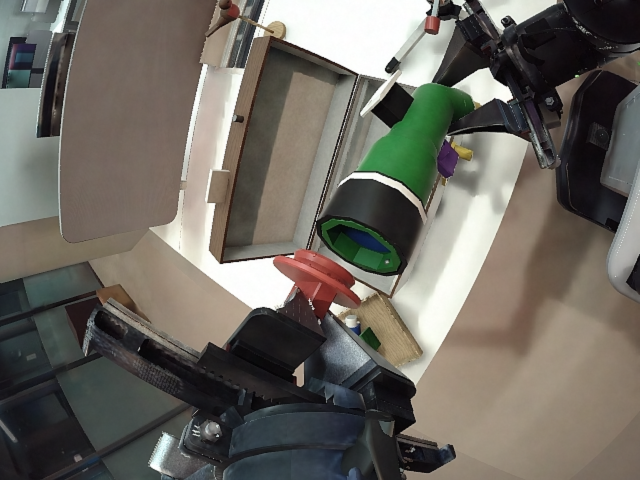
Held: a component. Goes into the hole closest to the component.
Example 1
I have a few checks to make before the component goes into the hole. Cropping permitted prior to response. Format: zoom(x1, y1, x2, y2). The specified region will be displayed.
zoom(250, 180, 430, 360)
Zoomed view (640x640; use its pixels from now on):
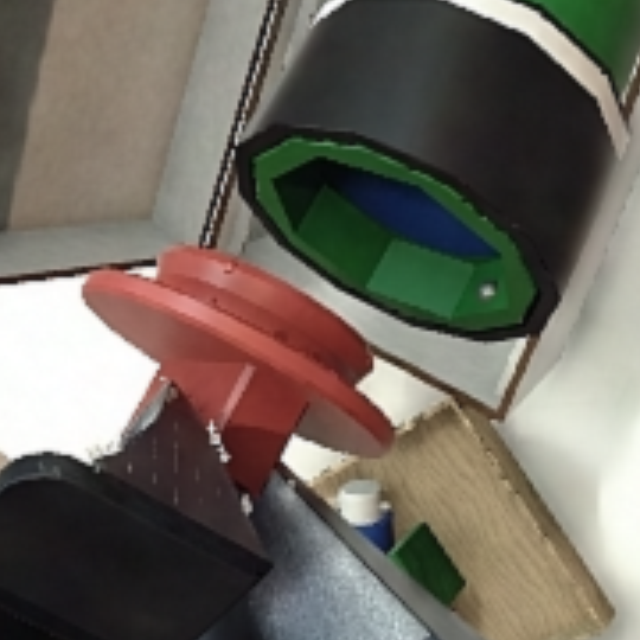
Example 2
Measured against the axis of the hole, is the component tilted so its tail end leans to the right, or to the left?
Right
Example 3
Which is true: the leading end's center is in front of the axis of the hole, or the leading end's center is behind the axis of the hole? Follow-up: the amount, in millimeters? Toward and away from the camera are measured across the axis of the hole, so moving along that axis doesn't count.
Behind, 6.7 mm
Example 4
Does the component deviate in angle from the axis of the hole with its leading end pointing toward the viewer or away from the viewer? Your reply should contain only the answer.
Toward
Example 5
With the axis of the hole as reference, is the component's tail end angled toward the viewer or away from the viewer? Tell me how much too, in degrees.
Away, 5°
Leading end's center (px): (269, 307)
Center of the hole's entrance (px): (388, 243)
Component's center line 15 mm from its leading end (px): (227, 384)
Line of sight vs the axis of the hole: 65°
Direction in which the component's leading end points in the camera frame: [0.47, -0.83, 0.30]
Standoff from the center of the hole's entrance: 18.1 mm
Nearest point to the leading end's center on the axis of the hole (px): (340, 332)
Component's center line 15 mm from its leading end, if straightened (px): (225, 381)
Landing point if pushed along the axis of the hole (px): (318, 222)
